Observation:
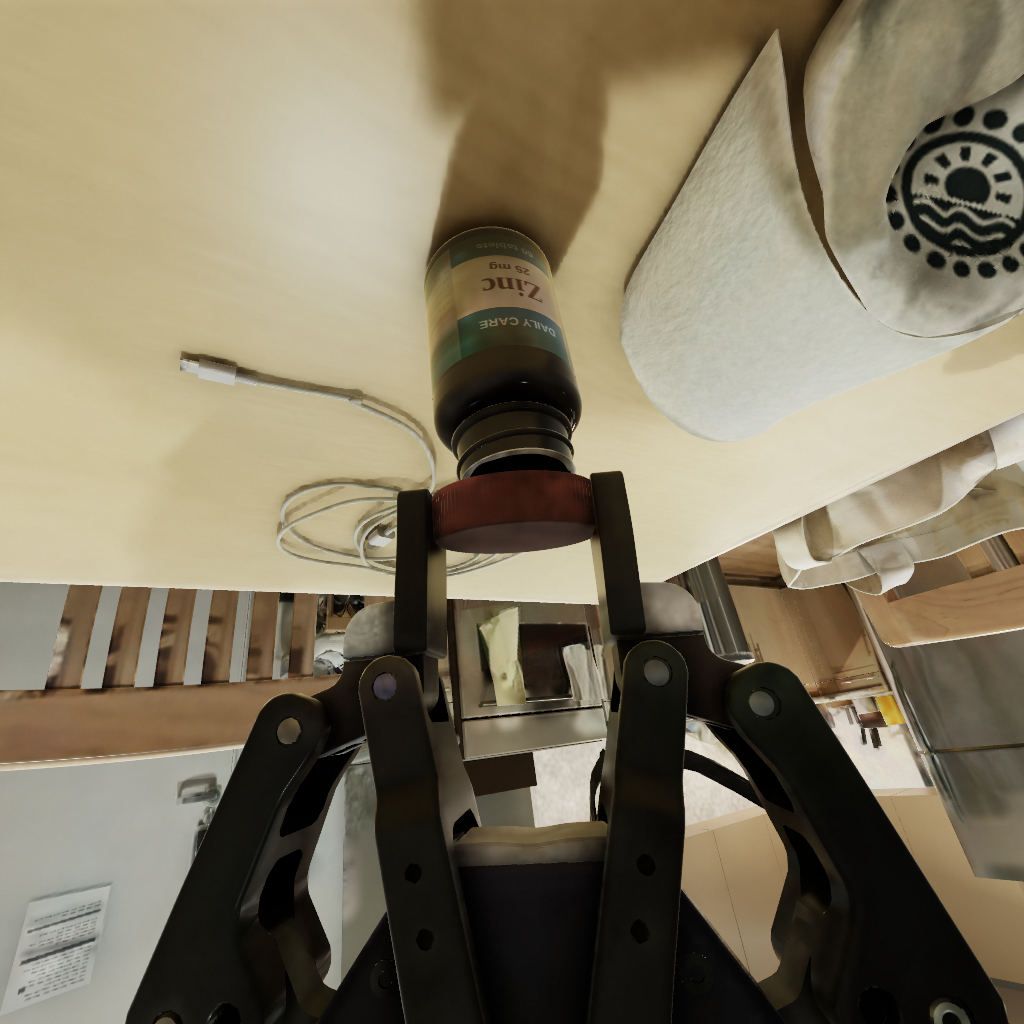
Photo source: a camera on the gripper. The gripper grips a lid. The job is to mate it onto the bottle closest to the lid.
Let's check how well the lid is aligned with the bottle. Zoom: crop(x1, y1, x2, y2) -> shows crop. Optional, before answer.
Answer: crop(380, 230, 720, 570)
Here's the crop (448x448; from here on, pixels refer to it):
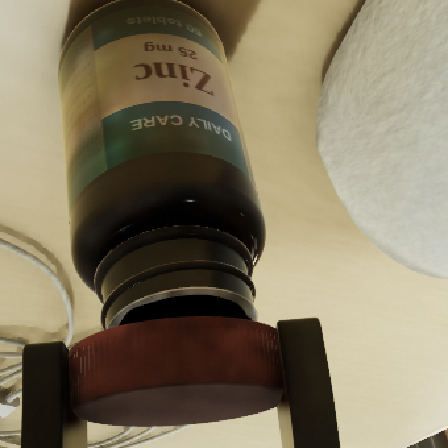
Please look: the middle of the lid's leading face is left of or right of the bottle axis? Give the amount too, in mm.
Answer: left, 1.7 mm
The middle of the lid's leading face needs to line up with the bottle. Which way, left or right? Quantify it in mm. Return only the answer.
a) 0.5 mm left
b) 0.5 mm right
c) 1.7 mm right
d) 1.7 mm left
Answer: c
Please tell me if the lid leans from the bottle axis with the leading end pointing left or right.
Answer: right
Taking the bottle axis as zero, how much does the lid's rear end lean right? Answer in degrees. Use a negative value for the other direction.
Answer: -4
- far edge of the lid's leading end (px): (182, 376)
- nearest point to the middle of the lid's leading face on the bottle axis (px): (191, 393)
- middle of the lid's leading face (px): (177, 351)
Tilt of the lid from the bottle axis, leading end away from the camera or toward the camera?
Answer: toward
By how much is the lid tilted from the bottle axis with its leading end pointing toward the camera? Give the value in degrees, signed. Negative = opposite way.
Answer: 12
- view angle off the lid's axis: 74°
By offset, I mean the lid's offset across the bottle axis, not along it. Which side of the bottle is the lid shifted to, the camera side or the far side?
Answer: The camera side, 20.5 mm.
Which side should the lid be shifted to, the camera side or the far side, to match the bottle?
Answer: The far side, 20.5 mm.
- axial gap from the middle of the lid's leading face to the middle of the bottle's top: 15.4 mm
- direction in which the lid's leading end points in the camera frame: [-0.07, -0.97, 0.24]
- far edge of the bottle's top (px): (187, 366)
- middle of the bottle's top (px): (182, 332)
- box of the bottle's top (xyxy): [106, 289, 258, 368]
